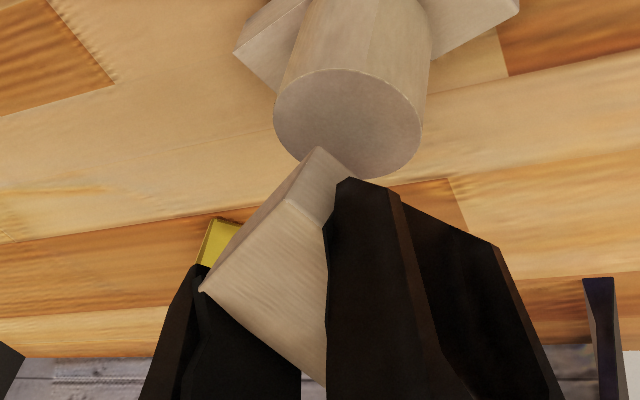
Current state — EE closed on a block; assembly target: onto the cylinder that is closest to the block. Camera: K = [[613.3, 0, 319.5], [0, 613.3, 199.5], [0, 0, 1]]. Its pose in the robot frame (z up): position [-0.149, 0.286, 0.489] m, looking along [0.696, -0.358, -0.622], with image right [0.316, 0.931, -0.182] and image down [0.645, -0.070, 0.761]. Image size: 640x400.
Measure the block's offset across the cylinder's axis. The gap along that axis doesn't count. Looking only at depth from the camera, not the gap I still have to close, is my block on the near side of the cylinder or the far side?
It's on the far side.
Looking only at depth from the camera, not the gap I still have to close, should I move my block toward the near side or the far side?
Toward the near side.
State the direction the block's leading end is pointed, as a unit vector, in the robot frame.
[0.25, 0.10, -0.96]
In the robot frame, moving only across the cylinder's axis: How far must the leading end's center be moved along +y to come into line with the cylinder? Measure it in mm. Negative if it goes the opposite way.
-2.4
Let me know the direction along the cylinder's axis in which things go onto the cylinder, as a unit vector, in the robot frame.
[0.00, 0.00, -1.00]
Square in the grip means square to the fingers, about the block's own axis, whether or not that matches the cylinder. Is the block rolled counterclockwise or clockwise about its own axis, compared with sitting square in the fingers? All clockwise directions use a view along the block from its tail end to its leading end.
Counterclockwise
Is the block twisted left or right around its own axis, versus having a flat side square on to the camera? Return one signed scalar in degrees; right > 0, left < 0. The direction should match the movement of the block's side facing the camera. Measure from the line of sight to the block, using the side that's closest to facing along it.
+16.8
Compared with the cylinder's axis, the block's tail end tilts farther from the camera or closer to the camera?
Closer
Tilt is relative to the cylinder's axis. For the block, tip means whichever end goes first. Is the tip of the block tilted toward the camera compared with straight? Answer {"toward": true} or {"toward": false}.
{"toward": false}
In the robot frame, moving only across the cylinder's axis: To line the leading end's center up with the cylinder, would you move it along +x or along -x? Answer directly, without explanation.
-x
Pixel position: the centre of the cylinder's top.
(345, 130)
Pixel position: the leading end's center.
(341, 249)
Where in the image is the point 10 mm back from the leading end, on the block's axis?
(321, 289)
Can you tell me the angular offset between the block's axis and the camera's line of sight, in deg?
45.8
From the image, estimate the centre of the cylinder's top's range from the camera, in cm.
12.0 cm
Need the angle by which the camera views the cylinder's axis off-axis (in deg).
44.6
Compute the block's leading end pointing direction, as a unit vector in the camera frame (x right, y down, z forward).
[0.35, -0.58, 0.73]
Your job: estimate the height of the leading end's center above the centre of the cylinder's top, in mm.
25.8
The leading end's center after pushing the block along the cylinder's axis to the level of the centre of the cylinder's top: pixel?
(362, 142)
